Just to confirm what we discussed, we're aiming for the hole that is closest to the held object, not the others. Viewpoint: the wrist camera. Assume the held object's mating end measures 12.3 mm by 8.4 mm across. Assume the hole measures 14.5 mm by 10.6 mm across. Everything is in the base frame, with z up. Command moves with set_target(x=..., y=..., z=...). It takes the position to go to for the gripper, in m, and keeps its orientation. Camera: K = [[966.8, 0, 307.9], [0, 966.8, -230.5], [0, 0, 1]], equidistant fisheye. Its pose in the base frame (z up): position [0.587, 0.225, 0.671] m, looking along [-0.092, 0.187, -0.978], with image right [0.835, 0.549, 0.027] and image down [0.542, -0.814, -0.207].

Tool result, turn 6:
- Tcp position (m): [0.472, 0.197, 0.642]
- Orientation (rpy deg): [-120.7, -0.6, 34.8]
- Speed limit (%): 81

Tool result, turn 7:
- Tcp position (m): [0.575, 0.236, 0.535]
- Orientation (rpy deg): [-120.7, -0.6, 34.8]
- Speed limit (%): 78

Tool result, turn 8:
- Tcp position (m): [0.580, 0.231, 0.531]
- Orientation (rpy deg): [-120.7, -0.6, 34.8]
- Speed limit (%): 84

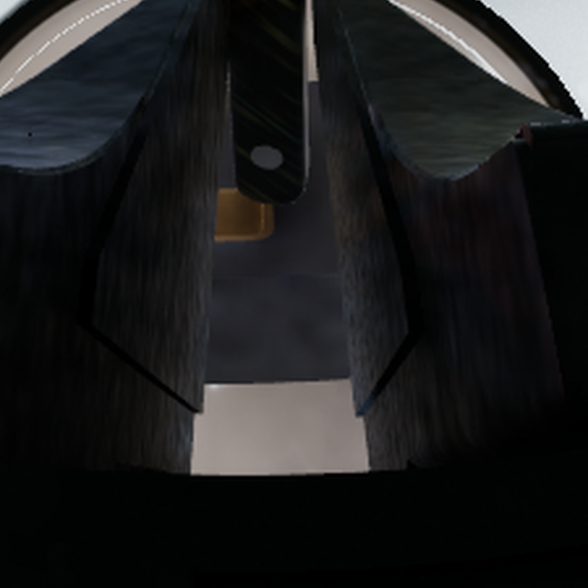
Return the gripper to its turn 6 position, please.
set_target(x=0.472, y=0.197, z=0.642)
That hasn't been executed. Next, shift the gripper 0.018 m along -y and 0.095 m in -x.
set_target(x=0.485, y=0.213, z=0.531)
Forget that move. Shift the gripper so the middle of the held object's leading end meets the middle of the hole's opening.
set_target(x=0.575, y=0.222, z=0.531)
